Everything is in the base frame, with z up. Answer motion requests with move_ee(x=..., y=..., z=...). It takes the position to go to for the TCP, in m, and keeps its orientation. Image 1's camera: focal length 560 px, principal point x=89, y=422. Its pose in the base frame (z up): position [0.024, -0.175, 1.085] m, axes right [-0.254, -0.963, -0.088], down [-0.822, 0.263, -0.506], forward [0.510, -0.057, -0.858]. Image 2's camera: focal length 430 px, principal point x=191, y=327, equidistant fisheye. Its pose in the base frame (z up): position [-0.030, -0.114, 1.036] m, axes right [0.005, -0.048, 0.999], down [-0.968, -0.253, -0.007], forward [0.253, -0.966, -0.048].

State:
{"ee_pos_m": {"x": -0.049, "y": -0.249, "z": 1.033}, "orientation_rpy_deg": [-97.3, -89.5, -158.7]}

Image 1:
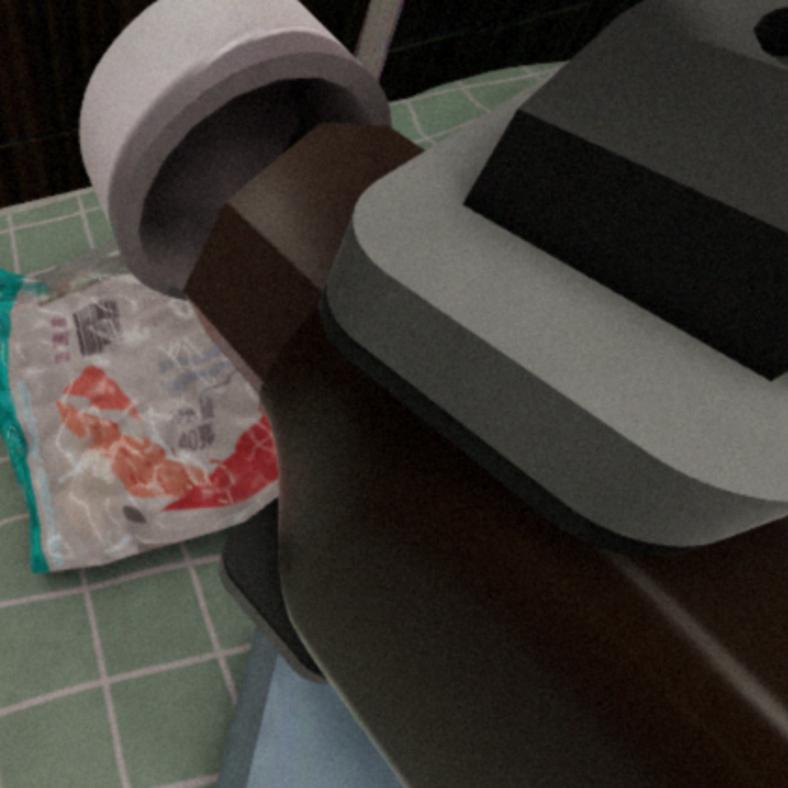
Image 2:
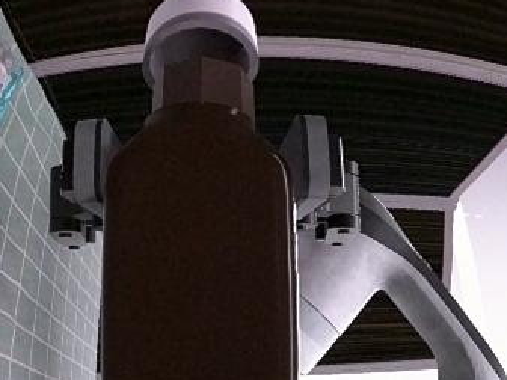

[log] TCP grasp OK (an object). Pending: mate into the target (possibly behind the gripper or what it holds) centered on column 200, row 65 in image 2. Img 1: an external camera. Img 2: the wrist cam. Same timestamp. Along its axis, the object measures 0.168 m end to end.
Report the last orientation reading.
[-97.3, -89.5, -158.7]
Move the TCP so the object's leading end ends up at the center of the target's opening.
move_ee(x=-0.040, y=-0.248, z=1.032)
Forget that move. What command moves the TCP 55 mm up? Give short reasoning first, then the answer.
Now at {"x": -0.049, "y": -0.249, "z": 1.033}
Move by {"x": 0.000, "y": 0.000, "z": 0.055}
x: -0.049 + 0.000 = -0.049
y: -0.249 + 0.000 = -0.249
z: 1.033 + 0.055 = 1.088
Answer: move_ee(x=-0.049, y=-0.249, z=1.088)
